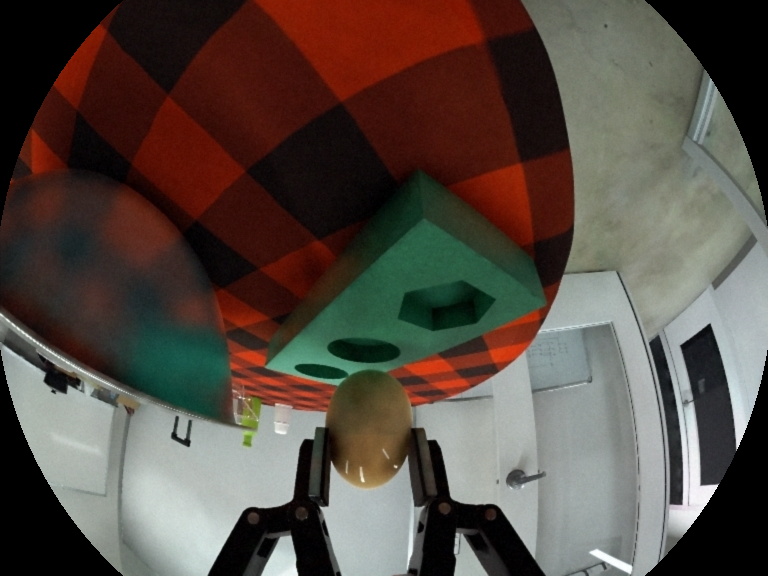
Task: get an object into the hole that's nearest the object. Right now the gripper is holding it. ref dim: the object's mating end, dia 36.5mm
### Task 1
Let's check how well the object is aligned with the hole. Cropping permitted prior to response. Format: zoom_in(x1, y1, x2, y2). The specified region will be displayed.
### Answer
zoom_in(260, 270, 510, 520)
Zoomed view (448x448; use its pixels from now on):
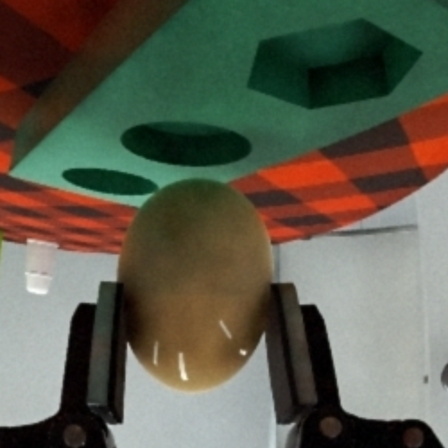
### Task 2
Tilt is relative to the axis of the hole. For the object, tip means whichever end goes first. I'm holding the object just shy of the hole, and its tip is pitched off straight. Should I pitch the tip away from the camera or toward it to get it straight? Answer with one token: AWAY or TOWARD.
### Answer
AWAY
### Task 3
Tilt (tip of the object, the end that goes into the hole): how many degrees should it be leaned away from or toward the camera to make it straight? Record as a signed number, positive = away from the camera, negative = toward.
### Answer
12°
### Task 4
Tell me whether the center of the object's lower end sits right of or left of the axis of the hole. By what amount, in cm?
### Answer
Right, 0.56 cm
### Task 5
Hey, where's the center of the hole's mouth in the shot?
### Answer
(185, 146)
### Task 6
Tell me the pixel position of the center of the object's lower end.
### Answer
(202, 178)
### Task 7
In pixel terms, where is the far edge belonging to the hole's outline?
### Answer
(185, 166)
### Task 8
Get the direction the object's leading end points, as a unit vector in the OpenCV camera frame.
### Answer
[0.06, -0.93, 0.36]
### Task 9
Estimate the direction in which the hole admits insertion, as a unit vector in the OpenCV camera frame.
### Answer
[0.04, -0.83, 0.55]
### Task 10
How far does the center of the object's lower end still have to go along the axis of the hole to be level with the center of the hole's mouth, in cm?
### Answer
0.96 cm
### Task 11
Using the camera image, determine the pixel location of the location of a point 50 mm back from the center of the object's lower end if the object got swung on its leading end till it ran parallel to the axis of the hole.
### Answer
(193, 348)
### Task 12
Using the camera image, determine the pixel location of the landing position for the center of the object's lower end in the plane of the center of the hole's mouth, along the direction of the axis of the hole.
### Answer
(204, 147)
